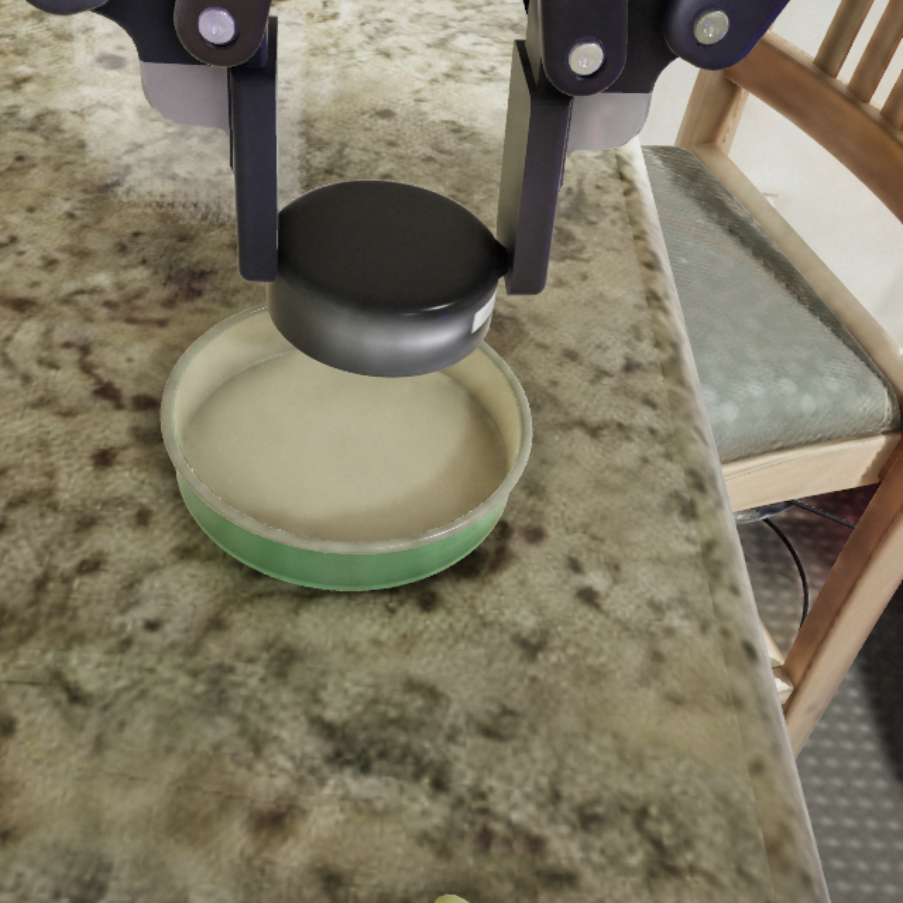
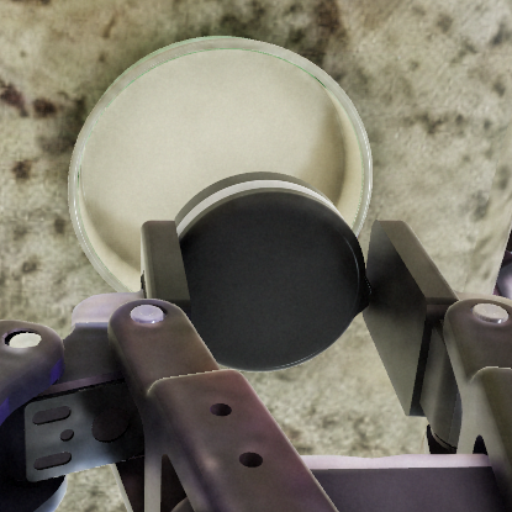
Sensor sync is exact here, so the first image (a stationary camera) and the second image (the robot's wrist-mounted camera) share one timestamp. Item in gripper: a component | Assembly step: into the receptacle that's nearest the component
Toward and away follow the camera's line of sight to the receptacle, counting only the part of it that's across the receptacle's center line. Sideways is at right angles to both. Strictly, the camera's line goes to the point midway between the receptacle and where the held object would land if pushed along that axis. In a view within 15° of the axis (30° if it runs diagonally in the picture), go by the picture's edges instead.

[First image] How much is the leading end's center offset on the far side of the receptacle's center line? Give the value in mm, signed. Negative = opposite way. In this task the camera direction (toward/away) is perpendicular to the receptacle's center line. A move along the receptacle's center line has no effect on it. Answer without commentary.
-4
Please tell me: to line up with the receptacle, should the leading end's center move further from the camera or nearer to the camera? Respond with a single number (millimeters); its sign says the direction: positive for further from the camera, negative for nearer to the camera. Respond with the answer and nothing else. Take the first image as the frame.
4
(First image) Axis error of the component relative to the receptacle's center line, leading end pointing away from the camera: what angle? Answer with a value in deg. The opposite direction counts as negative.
0
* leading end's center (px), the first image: x=379, y=304
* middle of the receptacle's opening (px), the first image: x=350, y=404
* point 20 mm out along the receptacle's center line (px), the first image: x=356, y=327
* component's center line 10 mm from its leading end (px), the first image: x=384, y=258
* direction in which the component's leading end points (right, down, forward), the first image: [-0.13, 0.70, 0.70]
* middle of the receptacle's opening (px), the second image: x=220, y=192
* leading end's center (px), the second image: x=254, y=259
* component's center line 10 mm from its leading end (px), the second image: x=263, y=280
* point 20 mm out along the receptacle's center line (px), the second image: x=232, y=224
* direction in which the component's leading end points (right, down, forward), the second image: [-0.02, -0.37, 0.93]
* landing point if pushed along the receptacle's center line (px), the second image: x=233, y=208
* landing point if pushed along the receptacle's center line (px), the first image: x=368, y=420
